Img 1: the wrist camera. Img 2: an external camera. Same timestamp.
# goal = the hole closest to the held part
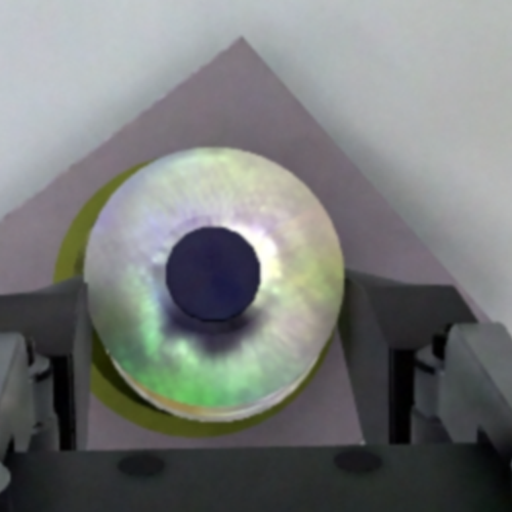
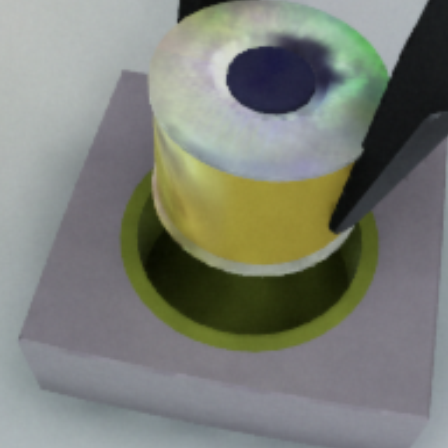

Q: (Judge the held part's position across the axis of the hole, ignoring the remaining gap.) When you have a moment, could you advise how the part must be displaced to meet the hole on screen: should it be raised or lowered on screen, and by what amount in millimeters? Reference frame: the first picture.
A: Raised, 4 mm
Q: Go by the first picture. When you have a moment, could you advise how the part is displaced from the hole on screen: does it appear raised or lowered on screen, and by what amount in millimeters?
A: Lowered, 4 mm
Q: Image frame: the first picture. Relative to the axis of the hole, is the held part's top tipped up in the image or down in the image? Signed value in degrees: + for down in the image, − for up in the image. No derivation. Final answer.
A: 1.3
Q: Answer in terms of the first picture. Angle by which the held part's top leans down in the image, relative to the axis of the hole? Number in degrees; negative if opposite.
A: 1.3
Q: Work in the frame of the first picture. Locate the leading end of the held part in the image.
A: (212, 303)
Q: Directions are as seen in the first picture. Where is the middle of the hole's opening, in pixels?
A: (194, 290)
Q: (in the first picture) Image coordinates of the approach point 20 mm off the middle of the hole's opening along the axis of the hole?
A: (194, 267)
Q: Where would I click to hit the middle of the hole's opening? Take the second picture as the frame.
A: (250, 233)
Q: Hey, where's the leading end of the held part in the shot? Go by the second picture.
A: (257, 186)
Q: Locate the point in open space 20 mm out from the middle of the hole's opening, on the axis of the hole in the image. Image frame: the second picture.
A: (255, 168)
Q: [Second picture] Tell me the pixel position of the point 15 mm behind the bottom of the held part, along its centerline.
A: (264, 133)
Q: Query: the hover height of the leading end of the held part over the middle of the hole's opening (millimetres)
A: 9
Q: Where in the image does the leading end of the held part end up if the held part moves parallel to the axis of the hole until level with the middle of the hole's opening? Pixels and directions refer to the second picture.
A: (254, 213)
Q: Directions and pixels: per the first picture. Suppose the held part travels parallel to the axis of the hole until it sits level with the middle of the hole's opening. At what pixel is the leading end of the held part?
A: (212, 312)
